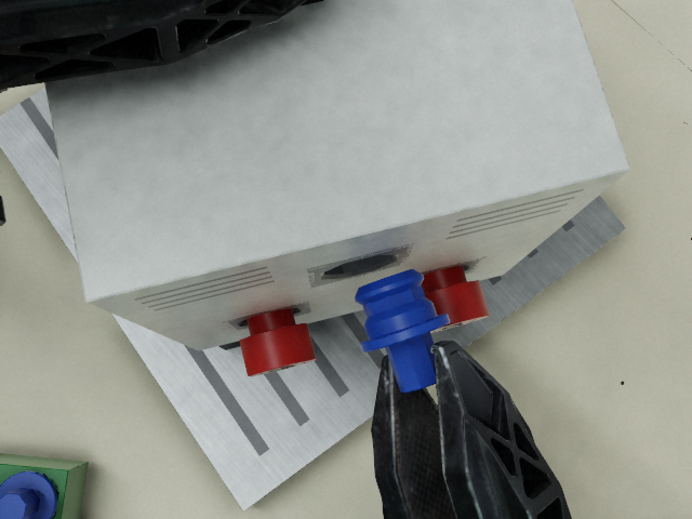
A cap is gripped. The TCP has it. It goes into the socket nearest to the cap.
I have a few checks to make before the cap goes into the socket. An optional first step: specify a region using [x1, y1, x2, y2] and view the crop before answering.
[240, 180, 470, 410]
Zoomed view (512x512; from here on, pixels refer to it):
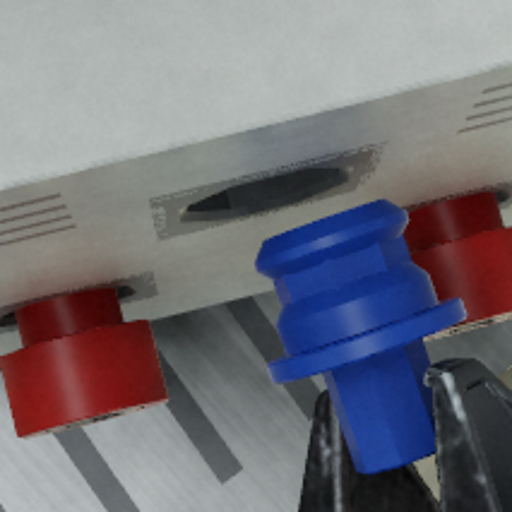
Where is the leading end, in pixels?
(323, 219)
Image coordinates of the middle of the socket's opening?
(263, 193)
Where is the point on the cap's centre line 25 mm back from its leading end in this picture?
(398, 432)
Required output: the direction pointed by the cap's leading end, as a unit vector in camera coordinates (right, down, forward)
[-0.33, -0.94, 0.07]
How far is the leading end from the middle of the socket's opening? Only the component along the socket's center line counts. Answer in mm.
6 mm
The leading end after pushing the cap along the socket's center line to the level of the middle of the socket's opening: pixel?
(310, 168)
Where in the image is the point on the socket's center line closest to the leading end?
(276, 242)
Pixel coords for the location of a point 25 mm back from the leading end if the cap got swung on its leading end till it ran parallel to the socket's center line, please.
(382, 438)
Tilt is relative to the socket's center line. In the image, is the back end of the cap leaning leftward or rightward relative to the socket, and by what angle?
Rightward, 5°
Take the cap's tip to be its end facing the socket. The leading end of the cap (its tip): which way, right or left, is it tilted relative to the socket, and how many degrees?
Left, 5°
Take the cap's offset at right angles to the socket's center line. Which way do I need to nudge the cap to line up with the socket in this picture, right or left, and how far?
Left, 6 mm
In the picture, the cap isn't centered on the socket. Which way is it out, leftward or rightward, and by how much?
Rightward, 6 mm
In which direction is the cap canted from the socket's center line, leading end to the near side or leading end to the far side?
Near side
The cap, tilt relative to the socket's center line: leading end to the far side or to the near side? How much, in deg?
Near side, 7°
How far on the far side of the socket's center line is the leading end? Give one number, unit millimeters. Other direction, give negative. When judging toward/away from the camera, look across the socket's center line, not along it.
-8
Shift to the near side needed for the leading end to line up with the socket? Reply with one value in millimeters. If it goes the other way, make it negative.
-8
